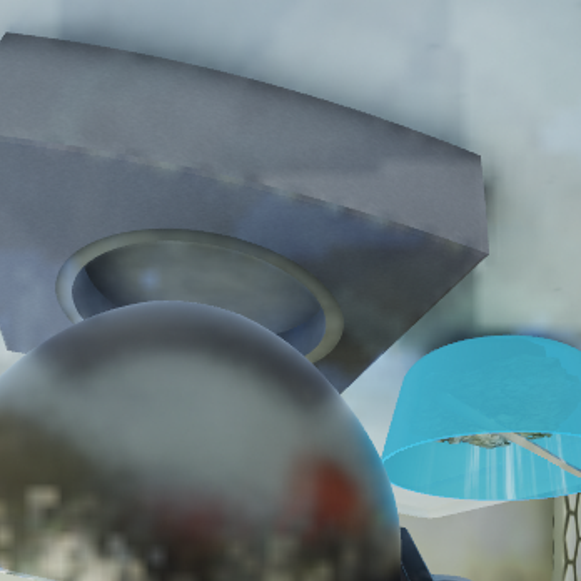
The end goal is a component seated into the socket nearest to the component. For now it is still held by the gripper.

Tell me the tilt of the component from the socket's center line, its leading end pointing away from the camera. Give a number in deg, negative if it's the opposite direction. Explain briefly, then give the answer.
If it were straight, the component would be seen about 62° from end-on
It's seen about 74° from end-on
Its rear end leans 74 - 62 = 12° away from the camera, so its leading end points toward the camera
=> -12

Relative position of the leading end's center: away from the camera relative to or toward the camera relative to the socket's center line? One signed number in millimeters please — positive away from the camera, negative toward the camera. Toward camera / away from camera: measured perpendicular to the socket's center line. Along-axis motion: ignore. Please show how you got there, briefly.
Leading end at (194, 322), socket at (197, 317)
Gap along the axis ≈ 14.6 mm
Pushed straight in, it lands at (203, 276)
Its miss has a component of 41.4 px toward the camera
Scale that way ≈ 1.7 px/mm
Offset = 41.4 / 1.7 = 24.4 mm
=> -24.4
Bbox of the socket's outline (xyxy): [71, 241, 325, 371]
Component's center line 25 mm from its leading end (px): (179, 414)
